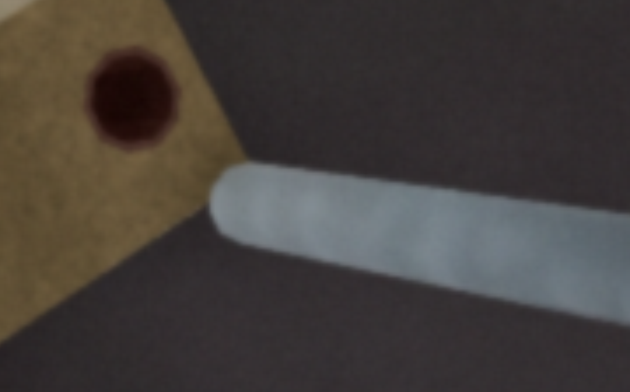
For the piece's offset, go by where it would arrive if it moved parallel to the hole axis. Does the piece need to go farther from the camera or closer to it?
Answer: Closer to the camera, by 8.5 mm.
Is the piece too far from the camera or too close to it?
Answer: Too far from the camera, by 8.5 mm.
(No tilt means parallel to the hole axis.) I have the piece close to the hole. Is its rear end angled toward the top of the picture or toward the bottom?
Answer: Bottom
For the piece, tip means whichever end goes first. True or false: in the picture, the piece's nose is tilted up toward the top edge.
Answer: True
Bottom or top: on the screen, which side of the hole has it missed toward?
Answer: bottom
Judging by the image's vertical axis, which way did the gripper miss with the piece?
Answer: Down
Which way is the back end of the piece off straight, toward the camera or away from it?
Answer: Away from the camera, by 3.6°.
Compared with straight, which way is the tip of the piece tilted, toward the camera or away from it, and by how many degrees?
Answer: Toward the camera, 3.6°
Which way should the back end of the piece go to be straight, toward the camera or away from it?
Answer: Toward the camera, by 3.6°.
